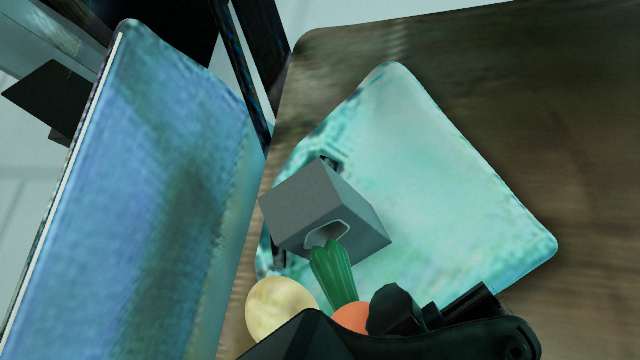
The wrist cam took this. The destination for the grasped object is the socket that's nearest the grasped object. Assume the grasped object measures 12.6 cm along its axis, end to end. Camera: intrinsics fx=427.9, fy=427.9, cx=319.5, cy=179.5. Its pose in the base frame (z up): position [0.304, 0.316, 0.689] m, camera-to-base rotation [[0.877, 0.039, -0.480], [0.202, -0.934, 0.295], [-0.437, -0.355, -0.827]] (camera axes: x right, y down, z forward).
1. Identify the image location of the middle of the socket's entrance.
(326, 235)

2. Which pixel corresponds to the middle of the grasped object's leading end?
(323, 248)

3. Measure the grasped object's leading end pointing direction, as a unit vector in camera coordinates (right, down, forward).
[-0.33, -0.67, 0.67]

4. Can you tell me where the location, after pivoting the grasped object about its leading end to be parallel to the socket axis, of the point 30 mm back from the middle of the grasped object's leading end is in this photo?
(351, 310)

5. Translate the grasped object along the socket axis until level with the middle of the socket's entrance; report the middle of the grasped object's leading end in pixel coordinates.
(319, 238)

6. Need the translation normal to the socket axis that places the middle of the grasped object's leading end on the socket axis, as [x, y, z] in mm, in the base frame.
[2.5, 1.9, -1.3]

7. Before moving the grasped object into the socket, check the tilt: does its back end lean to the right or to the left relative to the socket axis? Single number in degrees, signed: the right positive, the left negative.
0

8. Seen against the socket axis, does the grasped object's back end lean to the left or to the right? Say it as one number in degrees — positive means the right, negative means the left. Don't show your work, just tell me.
0

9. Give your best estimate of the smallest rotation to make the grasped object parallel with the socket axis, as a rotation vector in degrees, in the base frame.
[8, 6, -2]

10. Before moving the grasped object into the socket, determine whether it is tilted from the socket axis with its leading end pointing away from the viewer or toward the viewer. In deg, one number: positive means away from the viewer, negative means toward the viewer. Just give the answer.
10

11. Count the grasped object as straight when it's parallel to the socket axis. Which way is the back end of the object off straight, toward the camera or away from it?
Toward the camera, by 10°.

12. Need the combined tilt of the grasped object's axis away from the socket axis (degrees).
10°
